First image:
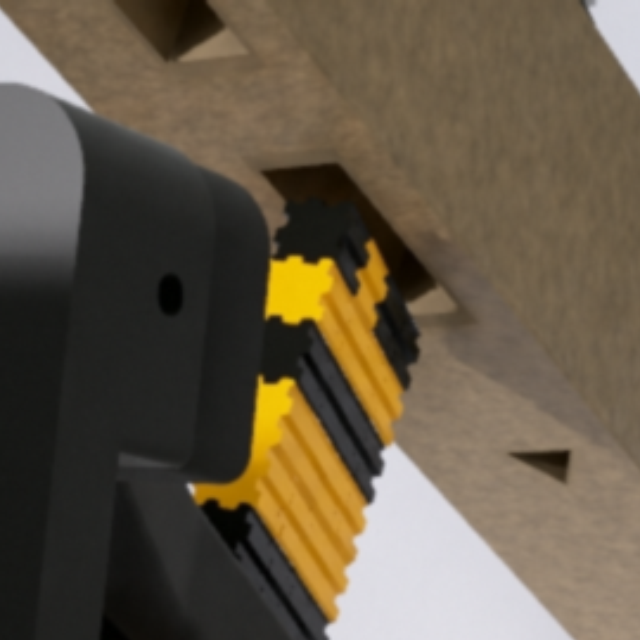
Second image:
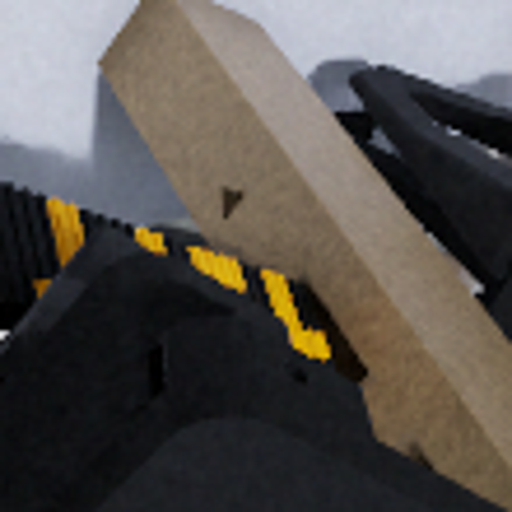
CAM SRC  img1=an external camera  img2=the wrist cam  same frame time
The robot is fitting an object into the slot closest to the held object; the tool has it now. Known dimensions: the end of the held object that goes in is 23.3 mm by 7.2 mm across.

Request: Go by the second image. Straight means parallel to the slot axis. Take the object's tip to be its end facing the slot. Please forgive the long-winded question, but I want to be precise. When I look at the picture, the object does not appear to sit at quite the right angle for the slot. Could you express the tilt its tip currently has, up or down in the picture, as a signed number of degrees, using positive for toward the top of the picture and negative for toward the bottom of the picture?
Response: -3°

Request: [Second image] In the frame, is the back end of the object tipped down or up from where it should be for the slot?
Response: up

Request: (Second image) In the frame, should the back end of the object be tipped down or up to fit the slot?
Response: down

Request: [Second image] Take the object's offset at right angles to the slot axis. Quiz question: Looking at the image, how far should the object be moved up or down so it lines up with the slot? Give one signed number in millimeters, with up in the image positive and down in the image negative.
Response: +1 mm

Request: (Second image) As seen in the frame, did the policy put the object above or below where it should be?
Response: Below

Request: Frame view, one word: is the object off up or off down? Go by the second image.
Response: down

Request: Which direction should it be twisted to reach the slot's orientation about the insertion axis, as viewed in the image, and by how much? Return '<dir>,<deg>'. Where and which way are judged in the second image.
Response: counterclockwise,13

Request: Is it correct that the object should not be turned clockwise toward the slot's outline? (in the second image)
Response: Yes

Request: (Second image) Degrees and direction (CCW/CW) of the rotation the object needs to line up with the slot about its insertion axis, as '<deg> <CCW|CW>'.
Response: 13 CCW

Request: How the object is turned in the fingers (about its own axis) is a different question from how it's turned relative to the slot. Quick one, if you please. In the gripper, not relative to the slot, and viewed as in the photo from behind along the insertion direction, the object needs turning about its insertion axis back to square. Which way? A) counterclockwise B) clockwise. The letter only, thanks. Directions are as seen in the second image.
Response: A

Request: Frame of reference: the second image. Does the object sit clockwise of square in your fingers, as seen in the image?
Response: Yes

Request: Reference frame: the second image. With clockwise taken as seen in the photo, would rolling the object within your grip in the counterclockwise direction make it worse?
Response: No
